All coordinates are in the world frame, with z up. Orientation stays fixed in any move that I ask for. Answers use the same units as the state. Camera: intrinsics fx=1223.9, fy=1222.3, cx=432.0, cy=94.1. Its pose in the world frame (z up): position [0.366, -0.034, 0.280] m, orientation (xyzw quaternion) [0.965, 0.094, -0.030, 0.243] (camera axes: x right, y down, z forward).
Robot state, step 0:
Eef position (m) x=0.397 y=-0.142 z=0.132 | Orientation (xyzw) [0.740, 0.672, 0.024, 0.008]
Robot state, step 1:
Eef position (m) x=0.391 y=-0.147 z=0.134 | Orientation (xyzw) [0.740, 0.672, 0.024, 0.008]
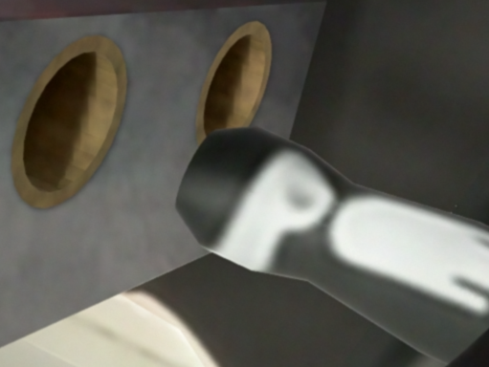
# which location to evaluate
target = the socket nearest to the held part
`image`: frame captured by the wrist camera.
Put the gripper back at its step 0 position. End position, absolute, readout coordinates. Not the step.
x=0.397 y=-0.142 z=0.132

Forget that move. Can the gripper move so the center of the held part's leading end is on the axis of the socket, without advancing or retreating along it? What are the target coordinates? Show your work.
Now at x=0.391 y=-0.147 z=0.134
Move by x=-0.002 y=0.005 z=0.006
x: 0.391 - 0.002 = 0.389
y: -0.147 + 0.005 = -0.142
z: 0.134 + 0.006 = 0.140
Final answer: x=0.389 y=-0.142 z=0.140

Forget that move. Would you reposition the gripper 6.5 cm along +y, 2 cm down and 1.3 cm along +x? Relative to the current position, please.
x=0.013 y=0.065 z=-0.020
